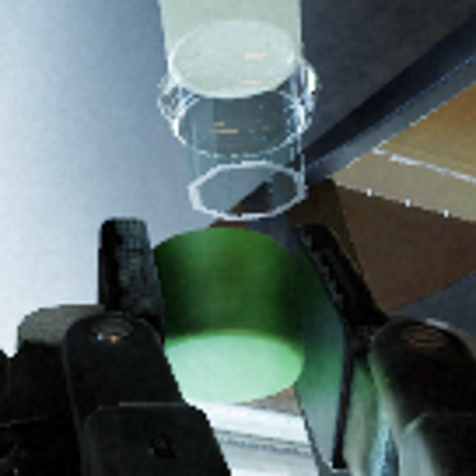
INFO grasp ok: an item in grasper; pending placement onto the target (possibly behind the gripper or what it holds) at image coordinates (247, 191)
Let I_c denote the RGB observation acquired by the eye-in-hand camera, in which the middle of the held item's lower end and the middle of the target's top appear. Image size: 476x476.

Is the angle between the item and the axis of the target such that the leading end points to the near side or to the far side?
Far side

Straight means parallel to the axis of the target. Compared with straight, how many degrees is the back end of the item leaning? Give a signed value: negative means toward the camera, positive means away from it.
-6°

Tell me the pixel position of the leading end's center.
[215, 269]

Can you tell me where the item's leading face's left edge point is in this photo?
[136, 274]

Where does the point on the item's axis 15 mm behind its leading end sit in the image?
[222, 354]

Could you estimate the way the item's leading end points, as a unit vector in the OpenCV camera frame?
[0.02, -0.77, 0.64]

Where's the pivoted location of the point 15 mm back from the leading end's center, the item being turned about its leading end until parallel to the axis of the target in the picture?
[222, 358]

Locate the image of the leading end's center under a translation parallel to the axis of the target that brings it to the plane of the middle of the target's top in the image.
[210, 193]
